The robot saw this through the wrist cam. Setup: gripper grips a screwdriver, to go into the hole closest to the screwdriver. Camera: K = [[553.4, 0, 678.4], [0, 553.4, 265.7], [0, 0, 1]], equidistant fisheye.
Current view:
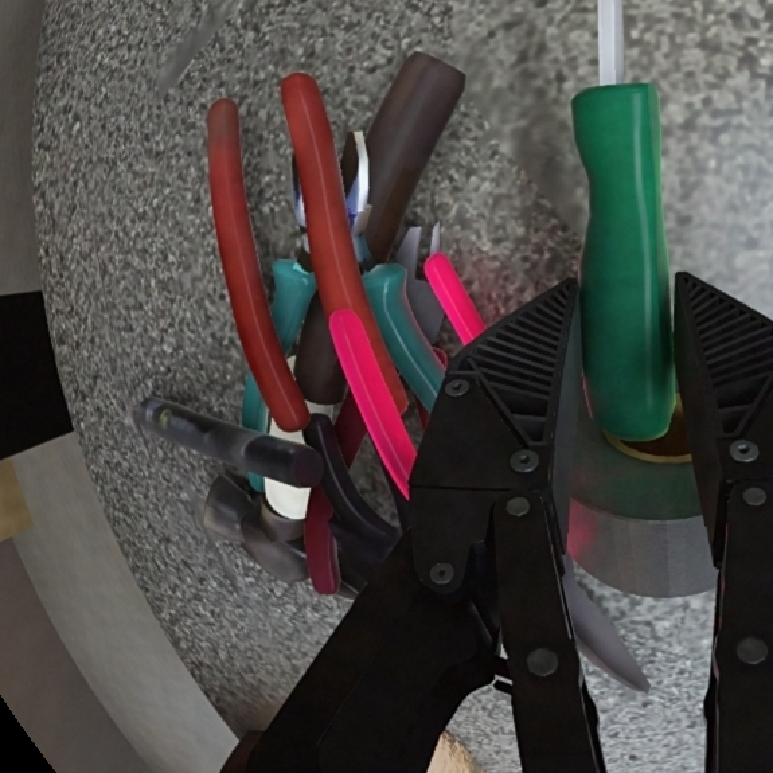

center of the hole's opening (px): (661, 424)
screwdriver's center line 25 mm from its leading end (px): (632, 352)
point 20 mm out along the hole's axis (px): (659, 371)
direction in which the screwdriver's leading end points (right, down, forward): [0.04, 0.97, 0.25]
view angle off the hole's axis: 47 deg
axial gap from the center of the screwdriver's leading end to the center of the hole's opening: 2 mm
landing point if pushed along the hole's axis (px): (638, 436)
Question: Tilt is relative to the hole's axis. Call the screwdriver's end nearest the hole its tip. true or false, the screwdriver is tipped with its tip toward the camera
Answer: true
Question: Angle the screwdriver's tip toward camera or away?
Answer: away
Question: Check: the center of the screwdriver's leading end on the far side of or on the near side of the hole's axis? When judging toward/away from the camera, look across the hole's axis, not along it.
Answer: near side
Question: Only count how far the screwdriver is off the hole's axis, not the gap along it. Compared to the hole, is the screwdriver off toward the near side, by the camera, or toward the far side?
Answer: Toward the near side, 4 mm.
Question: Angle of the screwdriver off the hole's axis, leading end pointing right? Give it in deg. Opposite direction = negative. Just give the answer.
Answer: 1
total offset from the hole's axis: 8 mm
